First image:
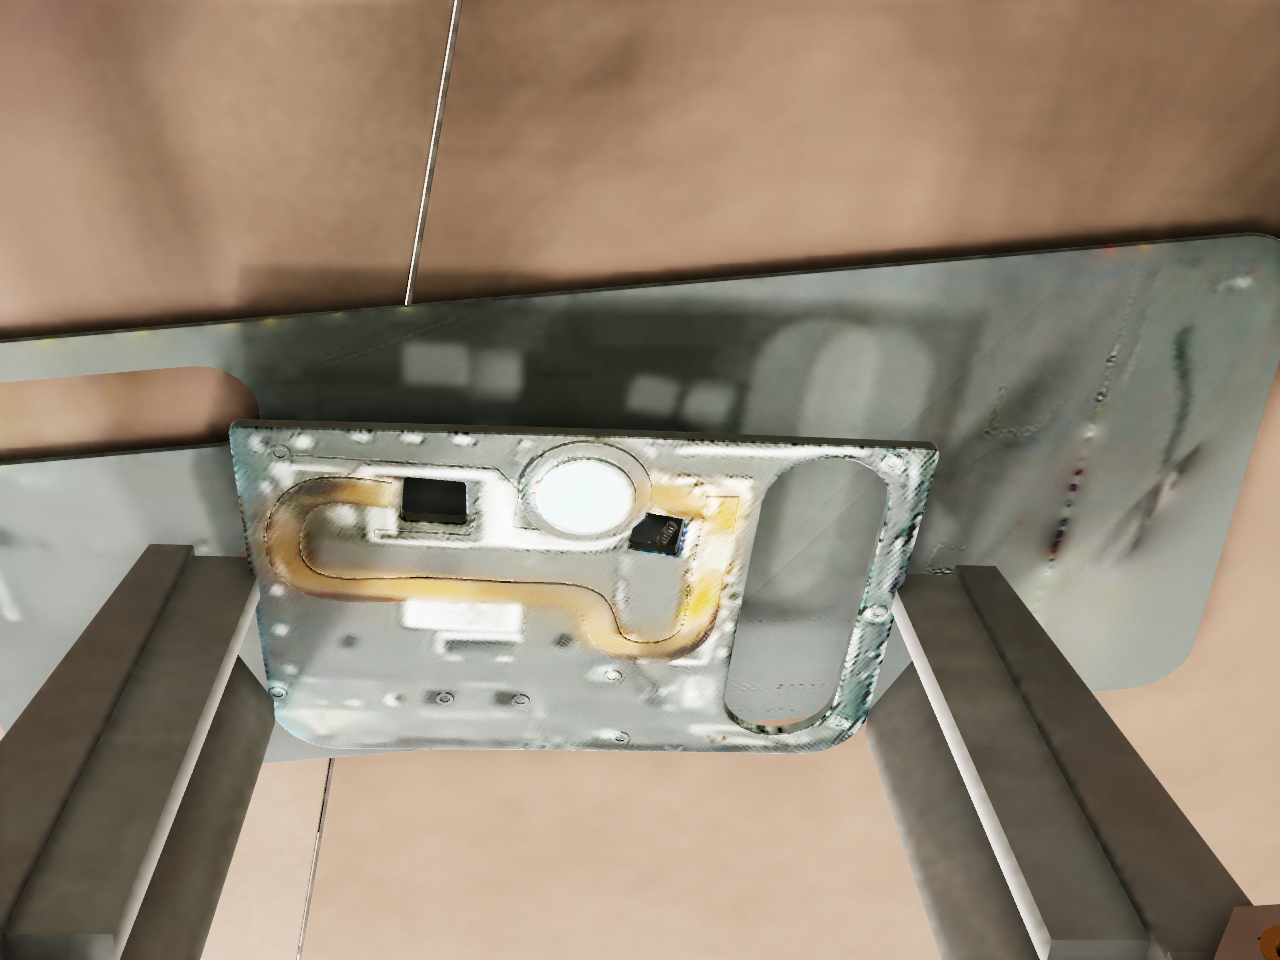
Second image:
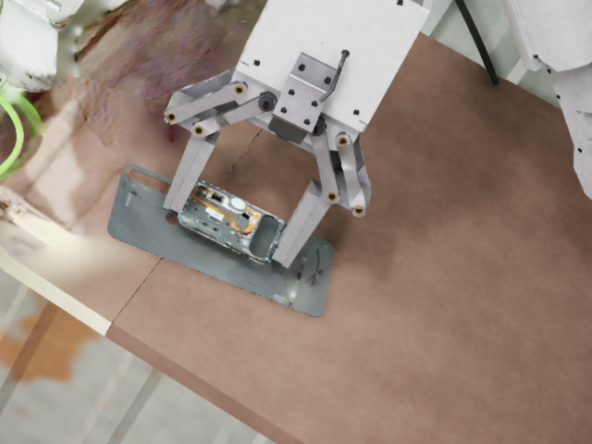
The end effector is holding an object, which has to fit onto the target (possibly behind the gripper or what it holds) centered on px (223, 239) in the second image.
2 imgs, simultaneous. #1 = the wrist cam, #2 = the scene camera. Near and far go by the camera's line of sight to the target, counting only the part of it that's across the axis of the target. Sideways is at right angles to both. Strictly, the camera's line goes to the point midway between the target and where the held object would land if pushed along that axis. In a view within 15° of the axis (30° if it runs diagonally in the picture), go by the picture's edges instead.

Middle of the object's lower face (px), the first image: (581, 600)
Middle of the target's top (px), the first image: (584, 546)
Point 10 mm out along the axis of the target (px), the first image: (587, 609)
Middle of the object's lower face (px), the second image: (231, 222)
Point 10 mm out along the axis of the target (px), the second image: (228, 230)
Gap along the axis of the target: 12.9 mm
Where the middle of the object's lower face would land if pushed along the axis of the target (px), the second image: (223, 234)
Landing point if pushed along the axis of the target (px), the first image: (578, 519)

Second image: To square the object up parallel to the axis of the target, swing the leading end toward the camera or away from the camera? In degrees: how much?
1 degree away

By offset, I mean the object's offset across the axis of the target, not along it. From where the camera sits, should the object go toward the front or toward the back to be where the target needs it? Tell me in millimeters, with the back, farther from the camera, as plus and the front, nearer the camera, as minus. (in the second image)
-4.2 mm

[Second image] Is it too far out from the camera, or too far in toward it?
Too far out from the camera, 4.2 mm.

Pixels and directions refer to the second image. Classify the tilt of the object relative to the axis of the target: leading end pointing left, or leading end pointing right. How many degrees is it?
1 degree right

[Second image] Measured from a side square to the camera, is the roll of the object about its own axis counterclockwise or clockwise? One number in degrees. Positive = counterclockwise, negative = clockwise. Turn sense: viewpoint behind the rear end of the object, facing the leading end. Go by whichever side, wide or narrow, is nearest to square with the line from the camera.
+5

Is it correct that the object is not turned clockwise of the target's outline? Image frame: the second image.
No

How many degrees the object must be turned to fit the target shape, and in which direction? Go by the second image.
8° counterclockwise
